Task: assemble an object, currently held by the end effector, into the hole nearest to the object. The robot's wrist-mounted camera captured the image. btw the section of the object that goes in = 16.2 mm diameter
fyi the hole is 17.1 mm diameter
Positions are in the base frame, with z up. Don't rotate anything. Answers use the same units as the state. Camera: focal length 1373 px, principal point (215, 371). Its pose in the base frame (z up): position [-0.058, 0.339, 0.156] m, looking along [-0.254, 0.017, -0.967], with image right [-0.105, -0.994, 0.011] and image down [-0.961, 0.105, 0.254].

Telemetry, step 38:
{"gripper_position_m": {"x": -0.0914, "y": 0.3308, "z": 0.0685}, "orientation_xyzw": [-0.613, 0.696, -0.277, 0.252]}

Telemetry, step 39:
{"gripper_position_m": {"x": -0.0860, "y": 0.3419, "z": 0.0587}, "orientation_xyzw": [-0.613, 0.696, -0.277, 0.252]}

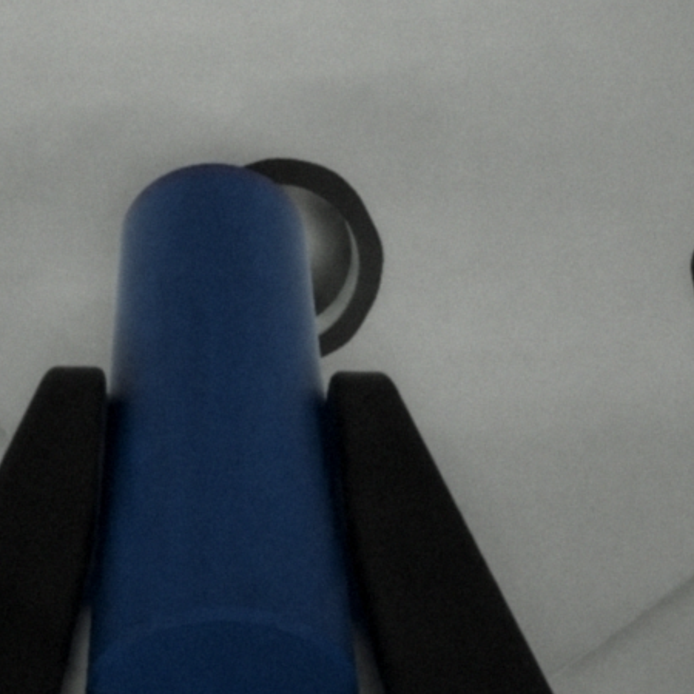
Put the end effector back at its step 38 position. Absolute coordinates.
{"x": -0.0914, "y": 0.3308, "z": 0.0685}
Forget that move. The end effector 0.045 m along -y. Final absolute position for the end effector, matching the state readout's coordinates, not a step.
{"x": -0.0860, "y": 0.2969, "z": 0.0587}
